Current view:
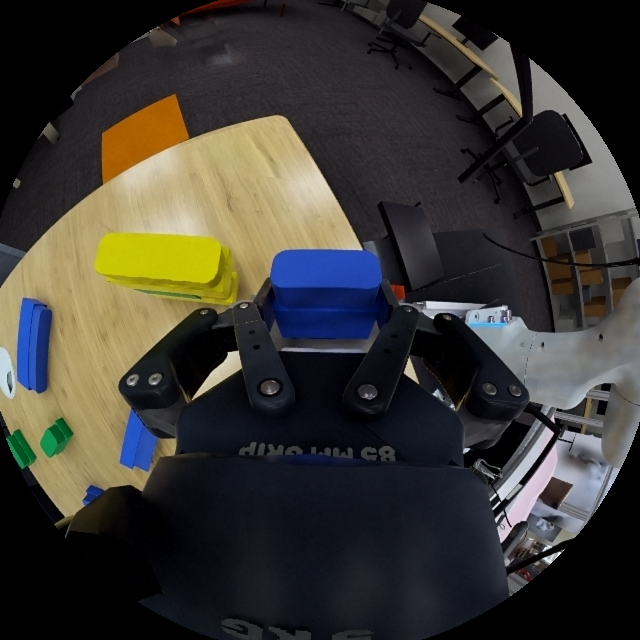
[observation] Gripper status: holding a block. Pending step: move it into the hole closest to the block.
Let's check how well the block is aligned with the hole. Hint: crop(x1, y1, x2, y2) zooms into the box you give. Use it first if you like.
crop(240, 220, 410, 390)
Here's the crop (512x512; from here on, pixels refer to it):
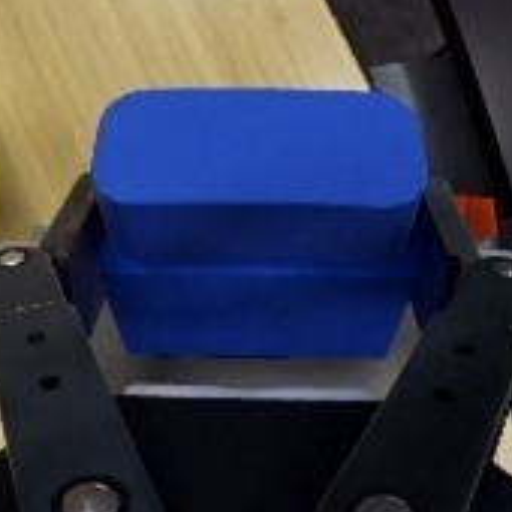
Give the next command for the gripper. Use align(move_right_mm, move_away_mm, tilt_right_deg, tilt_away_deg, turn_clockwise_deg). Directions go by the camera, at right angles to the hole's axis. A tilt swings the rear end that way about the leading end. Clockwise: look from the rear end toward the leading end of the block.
align(-0.1, 3.6, 1, 3, 0)
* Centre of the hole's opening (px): [257, 300]
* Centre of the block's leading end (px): [257, 299]
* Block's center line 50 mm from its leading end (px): [258, 170]
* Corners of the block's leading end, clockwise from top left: [137, 245], [378, 248], [388, 357], [125, 354]
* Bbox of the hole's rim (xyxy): [123, 246, 388, 359]
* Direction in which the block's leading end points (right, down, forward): [0.02, 0.48, 0.88]
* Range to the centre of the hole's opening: 18.0 cm
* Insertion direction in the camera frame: [0.00, 0.53, 0.85]
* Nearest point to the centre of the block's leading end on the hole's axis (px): [257, 287]
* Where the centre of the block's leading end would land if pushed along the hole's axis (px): [257, 312]
